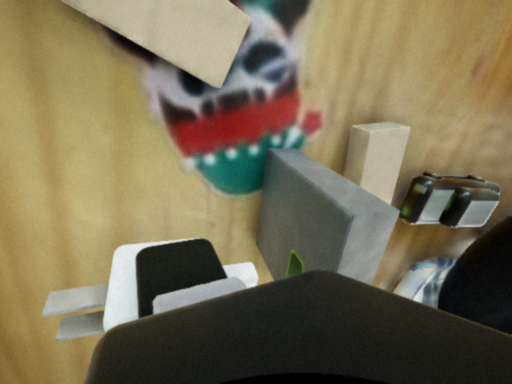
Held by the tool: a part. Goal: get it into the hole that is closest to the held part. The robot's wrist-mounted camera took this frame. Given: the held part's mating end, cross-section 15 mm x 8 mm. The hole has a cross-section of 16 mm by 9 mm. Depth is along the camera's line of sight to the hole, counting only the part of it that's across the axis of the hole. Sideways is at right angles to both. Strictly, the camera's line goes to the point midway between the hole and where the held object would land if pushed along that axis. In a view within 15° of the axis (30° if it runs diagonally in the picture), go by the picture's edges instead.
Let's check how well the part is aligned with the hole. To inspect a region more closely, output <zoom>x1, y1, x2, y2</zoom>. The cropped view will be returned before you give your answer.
<zoom>100, 94, 390, 384</zoom>
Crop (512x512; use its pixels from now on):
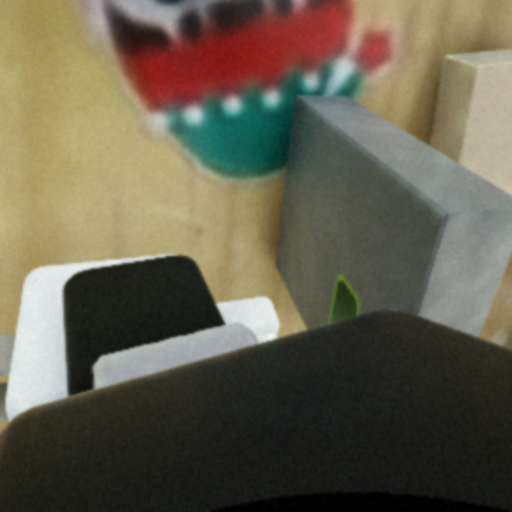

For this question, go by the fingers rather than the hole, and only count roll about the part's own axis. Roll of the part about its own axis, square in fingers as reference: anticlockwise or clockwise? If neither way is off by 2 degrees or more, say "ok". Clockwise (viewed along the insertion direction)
clockwise

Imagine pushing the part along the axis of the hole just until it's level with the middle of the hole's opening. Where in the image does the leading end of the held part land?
(347,319)

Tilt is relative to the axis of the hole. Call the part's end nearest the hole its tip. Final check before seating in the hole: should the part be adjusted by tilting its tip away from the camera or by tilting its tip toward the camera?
It should be adjusted by tilting its tip 4° toward the camera.

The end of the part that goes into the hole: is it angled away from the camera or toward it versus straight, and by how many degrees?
Away from the camera, 4°

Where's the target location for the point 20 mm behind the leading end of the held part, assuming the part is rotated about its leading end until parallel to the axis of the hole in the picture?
(167,348)

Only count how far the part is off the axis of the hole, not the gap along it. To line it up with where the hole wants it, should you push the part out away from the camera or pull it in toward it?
Push out

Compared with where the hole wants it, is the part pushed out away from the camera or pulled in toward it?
Pulled in

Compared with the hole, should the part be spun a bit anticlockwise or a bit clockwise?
anticlockwise

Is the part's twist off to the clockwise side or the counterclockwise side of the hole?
clockwise

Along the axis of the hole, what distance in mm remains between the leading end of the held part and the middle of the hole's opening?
17 mm

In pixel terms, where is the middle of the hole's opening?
(342,318)

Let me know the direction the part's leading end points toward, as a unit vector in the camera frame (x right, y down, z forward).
[0.93, -0.03, 0.37]

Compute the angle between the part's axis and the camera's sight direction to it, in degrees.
71 degrees

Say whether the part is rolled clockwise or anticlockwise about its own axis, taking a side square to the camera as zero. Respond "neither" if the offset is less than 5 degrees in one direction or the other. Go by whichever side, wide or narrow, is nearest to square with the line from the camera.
anticlockwise

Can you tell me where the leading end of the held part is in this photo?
(269,331)

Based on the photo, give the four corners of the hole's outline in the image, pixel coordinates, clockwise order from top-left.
(339,275), (358,303), (345,361), (328,330)

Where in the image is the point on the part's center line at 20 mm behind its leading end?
(168,350)
